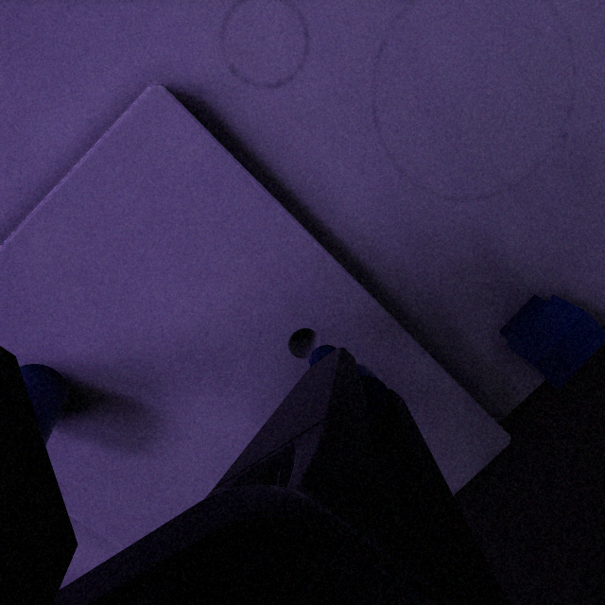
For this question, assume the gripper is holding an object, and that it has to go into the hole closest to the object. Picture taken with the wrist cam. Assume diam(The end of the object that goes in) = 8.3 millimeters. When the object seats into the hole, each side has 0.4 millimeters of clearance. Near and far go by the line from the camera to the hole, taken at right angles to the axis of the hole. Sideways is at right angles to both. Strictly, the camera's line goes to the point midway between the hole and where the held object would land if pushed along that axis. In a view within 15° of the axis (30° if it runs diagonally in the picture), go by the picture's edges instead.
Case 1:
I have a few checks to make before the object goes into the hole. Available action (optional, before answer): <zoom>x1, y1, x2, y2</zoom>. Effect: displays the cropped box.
<zoom>240, 270, 350, 380</zoom>
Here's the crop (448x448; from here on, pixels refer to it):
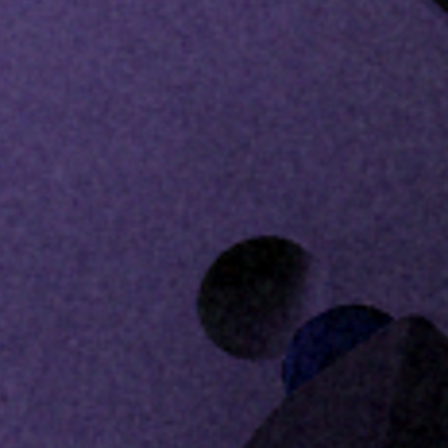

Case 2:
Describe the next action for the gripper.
Tilt the object's rear end 5° left and 2° away from the camera, pivoting on its leading end. Shift the object 2.7 mm left and 1.9 mm away from the camera. Then guide it straight in.

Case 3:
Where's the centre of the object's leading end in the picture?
(344, 363)

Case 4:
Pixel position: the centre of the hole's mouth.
(264, 300)

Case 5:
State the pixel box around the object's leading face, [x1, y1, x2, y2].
[280, 300, 407, 426]

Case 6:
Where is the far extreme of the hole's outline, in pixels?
(292, 352)

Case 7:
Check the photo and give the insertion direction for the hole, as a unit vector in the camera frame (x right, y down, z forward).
[-0.18, -0.30, 0.94]

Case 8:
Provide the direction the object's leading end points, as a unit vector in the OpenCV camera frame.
[-0.24, -0.23, 0.94]

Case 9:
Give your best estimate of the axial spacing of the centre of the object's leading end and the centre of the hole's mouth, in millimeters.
18.3 mm

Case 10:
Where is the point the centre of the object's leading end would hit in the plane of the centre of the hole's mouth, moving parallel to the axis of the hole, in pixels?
(288, 259)
